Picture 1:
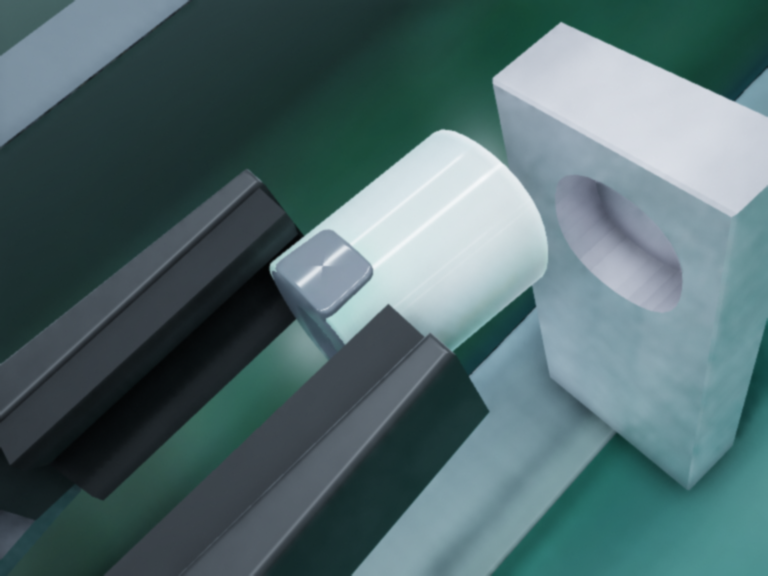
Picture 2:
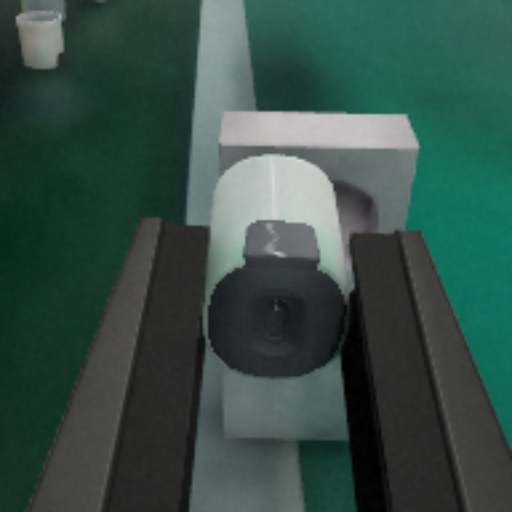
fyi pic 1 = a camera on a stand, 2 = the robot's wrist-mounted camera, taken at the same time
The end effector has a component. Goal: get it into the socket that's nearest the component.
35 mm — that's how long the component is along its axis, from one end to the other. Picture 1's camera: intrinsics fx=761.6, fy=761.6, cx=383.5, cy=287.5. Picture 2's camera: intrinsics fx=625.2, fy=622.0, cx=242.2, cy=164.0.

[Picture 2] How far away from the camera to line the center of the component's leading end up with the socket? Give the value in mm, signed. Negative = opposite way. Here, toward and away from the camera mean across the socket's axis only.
17
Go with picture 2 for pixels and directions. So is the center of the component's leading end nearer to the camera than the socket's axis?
Yes
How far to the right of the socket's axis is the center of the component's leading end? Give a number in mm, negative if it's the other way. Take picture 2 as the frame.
-11
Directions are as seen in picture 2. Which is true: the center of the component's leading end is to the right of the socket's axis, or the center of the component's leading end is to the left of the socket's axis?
Left
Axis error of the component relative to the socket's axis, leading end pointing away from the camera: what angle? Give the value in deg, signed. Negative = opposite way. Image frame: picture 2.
2
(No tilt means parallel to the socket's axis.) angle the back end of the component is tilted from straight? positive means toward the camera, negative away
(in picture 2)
+2°
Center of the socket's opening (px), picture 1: [615, 245]
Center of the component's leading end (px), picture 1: [487, 206]
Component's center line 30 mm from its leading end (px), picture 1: [349, 319]
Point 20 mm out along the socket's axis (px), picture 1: [534, 319]
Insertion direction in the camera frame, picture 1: [0.74, -0.64, 0.19]
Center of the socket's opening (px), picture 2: [322, 230]
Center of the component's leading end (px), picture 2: [273, 213]
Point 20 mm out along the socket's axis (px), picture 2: [329, 282]
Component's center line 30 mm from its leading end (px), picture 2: [275, 303]
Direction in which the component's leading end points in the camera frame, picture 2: [0.03, -0.48, 0.88]
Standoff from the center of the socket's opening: 15 mm
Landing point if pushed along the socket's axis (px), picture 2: [272, 177]
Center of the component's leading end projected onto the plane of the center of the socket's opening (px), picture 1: [551, 151]
